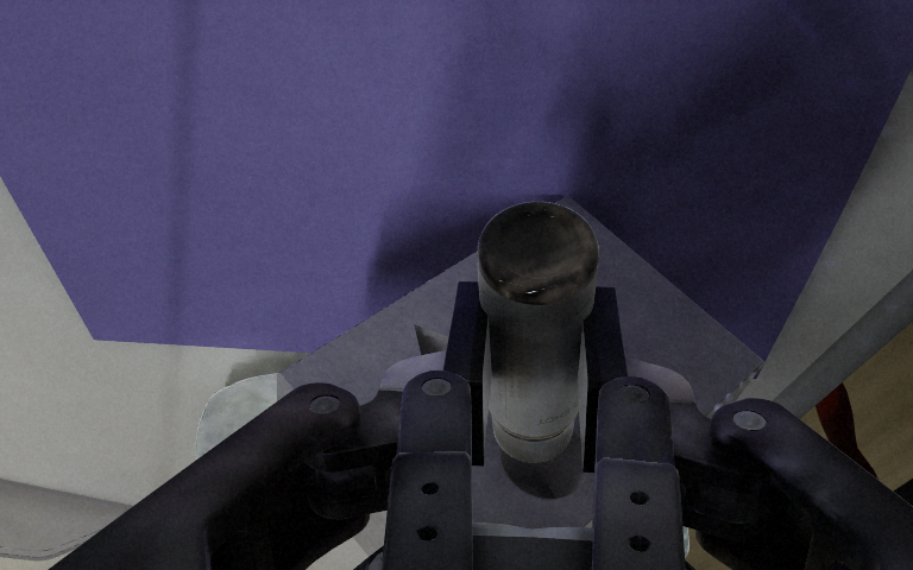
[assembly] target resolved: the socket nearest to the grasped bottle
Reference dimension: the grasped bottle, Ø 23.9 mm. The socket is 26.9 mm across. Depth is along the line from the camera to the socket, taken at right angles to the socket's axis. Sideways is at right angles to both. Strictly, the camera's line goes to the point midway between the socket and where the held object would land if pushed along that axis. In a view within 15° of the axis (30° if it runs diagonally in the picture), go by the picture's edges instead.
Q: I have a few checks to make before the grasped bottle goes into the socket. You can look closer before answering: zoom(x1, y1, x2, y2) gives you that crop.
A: zoom(330, 40, 860, 570)
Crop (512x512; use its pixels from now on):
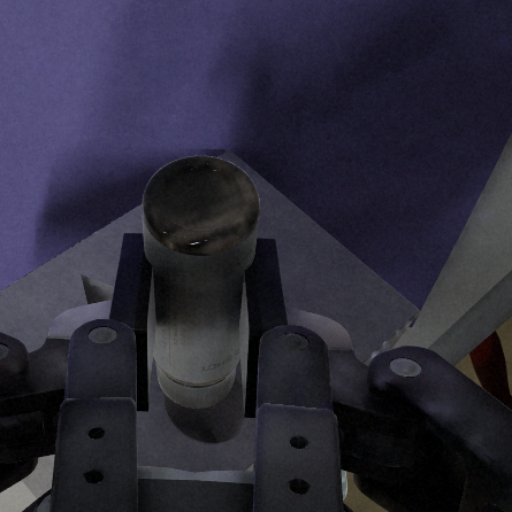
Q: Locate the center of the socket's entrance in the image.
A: (207, 402)
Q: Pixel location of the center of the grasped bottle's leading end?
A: (195, 374)
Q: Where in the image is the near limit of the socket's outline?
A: (190, 437)
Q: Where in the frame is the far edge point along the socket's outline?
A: (222, 369)
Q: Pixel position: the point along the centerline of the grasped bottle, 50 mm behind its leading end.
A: (198, 272)
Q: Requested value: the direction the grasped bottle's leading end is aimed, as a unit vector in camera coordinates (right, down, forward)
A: [0.06, 0.59, 0.81]
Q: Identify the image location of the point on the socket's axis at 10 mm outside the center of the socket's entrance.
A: (214, 386)
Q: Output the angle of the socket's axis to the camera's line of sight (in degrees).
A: 31°
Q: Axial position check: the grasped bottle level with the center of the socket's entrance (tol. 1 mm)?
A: No
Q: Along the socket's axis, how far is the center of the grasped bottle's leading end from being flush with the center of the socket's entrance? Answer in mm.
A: 31 mm
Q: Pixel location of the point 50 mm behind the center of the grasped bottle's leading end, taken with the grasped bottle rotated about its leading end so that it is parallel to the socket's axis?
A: (244, 266)
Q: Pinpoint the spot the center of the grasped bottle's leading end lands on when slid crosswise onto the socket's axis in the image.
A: (233, 350)
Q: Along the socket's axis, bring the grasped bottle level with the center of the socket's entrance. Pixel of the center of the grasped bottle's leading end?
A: (172, 425)
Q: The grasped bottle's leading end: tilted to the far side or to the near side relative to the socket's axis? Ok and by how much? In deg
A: Far side, 7°
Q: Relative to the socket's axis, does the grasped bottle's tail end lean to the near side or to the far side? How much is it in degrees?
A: Near side, 7°
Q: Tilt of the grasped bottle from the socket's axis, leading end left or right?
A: Right
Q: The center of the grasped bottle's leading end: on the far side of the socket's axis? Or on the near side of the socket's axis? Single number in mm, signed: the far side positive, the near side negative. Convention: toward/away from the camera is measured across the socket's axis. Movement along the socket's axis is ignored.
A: -12
